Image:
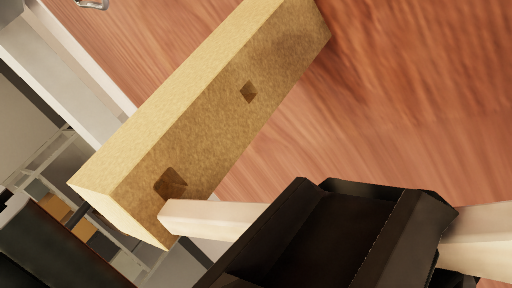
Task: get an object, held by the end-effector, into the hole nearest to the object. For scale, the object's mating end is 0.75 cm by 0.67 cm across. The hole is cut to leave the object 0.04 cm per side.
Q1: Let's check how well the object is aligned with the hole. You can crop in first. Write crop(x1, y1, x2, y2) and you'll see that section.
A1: crop(100, 118, 270, 288)
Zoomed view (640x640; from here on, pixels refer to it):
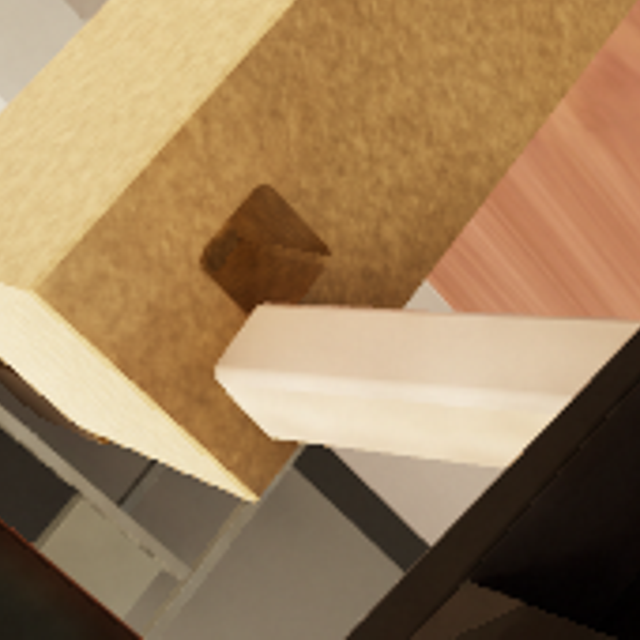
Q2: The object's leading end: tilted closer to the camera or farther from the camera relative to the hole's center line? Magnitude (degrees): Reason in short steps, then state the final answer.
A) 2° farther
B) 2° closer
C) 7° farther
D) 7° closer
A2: If it were straight, the object would be seen about 32° from end-on
It's seen about 39° from end-on
Its rear end leans 39 - 32 = 7° farther from the camera, so its leading end points closer to the camera
Answer: D
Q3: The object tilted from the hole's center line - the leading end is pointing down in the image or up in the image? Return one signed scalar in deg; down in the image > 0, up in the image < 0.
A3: 7
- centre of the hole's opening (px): (267, 258)
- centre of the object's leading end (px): (262, 369)
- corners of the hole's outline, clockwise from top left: (263, 177), (336, 255), (270, 338), (193, 260)
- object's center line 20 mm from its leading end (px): (473, 392)
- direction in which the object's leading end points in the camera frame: [-0.77, 0.04, 0.64]
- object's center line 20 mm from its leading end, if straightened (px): (435, 423)
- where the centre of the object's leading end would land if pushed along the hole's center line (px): (246, 364)
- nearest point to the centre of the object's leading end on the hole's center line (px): (282, 261)
